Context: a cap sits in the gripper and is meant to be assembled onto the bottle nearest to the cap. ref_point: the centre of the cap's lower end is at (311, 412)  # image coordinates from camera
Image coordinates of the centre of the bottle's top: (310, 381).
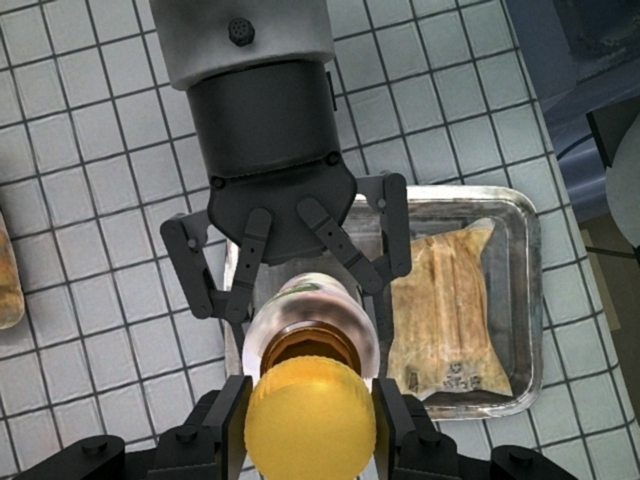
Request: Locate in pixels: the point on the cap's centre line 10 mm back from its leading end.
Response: (310, 432)
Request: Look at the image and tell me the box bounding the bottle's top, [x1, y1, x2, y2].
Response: [264, 335, 356, 428]
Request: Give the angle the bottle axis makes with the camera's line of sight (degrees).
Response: 15
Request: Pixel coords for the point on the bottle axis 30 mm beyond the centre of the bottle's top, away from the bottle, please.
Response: (309, 408)
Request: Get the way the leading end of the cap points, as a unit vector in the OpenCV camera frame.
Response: [0.00, -0.24, 0.97]
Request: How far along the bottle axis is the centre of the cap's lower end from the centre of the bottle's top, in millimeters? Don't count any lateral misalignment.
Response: Unclear from nearly end-on: roughly 10 to 29 mm. A side view would help.
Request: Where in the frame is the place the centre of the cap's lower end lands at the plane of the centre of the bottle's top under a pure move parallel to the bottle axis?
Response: (311, 390)
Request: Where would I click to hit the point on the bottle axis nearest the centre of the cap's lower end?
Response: (309, 401)
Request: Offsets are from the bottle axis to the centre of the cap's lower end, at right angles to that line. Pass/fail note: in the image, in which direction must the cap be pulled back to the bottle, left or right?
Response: Left
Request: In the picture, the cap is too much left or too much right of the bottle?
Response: Too much right
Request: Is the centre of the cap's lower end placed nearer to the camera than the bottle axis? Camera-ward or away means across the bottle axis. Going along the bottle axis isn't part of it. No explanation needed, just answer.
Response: no
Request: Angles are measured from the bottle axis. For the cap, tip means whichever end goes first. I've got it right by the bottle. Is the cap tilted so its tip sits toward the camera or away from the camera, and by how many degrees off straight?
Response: Tip toward the camera, 16°
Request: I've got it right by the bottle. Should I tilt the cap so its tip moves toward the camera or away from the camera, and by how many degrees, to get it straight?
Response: Tip away from the camera, 16°
